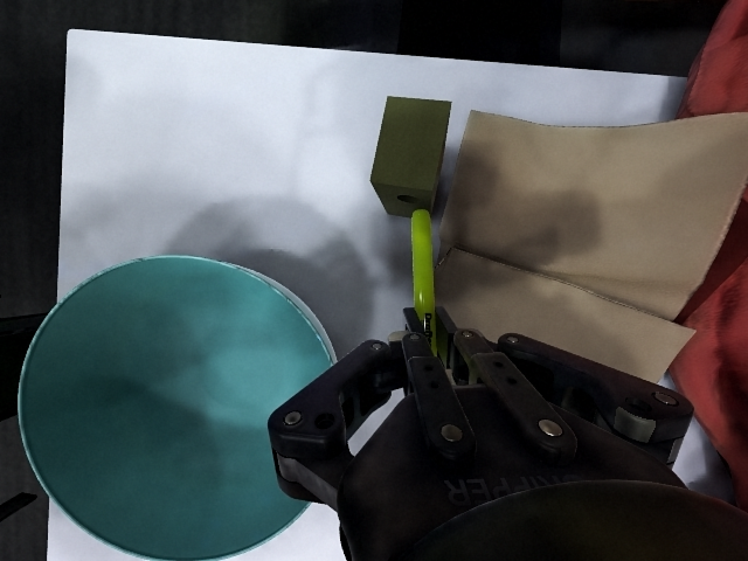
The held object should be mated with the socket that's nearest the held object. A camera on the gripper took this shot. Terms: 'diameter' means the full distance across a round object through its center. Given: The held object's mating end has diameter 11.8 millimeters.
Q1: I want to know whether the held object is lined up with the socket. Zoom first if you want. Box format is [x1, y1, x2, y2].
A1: [350, 180, 470, 300]
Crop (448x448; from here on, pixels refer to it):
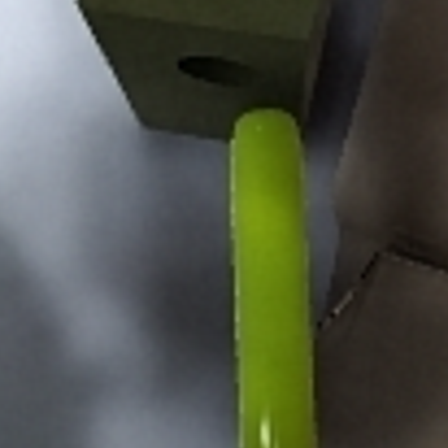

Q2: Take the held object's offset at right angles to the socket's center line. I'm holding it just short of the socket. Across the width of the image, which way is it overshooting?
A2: To the right.

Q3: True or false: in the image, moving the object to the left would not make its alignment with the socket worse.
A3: True

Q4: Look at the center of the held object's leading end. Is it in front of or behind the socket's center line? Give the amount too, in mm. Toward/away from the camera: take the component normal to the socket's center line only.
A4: Hard to tell from this view: somewhere between 2.0 mm behind and 13.0 mm behind. A closer look or another angle would help.

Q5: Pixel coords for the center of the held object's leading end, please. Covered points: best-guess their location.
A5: [264, 114]

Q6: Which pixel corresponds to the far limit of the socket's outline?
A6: [218, 84]

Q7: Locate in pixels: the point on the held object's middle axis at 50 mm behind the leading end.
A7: [278, 421]

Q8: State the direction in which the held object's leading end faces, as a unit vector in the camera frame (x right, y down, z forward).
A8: [-0.05, -1.00, 0.00]

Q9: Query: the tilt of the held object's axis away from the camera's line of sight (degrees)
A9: 76 degrees

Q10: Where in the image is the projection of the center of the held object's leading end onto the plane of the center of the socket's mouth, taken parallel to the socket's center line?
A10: [269, 92]

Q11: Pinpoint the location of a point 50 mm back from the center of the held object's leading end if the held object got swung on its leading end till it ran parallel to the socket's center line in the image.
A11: [199, 414]
